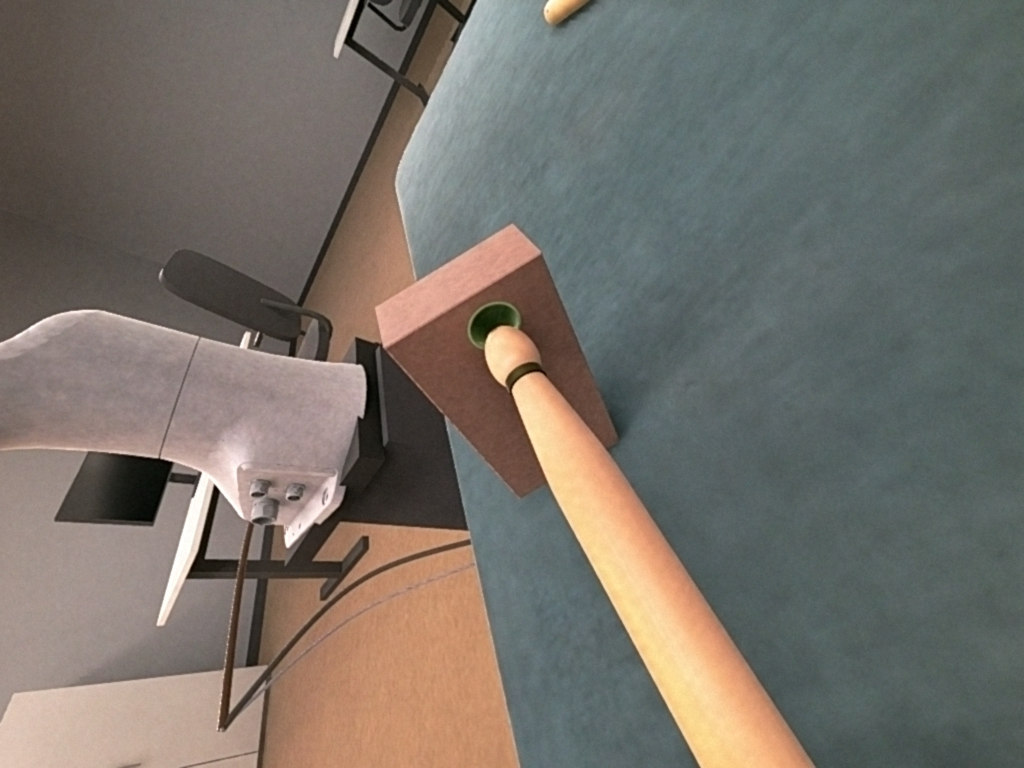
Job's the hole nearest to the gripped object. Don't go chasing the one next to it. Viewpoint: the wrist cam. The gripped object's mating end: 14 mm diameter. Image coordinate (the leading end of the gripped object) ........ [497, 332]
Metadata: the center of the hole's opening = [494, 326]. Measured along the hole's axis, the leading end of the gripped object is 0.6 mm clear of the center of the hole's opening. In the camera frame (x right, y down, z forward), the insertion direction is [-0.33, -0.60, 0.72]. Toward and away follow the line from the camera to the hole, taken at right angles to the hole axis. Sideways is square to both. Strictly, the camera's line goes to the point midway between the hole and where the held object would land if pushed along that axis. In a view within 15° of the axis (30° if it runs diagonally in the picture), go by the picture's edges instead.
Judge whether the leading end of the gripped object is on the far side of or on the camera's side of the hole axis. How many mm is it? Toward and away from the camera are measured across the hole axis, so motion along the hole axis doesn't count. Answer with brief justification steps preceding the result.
Leading end at [497, 332], hole at [494, 326]
Gap along the axis ≈ 0.6 mm
Pushed straight in, it lands at [496, 331]
Its miss has a component of 5.0 px away from the camera
Scale that way ≈ 2.81 px/mm
Offset = 5.0 / 2.81 = 1.8 mm
=> Far side, 1.8 mm
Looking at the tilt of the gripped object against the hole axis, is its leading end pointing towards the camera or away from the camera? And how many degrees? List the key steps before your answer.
If it were straight, the gripped object would be seen about 37° from end-on
It's seen about 49° from end-on
Its rear end leans 49 - 37 = 12° away from the camera, so its leading end points towards the camera
=> Towards, 12 degrees
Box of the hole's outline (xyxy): [470, 303, 518, 348]
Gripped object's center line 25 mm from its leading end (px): [535, 396]
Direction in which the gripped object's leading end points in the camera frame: [-0.41, -0.72, 0.55]
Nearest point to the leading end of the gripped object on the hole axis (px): [495, 327]
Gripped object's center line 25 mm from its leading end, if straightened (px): [528, 384]
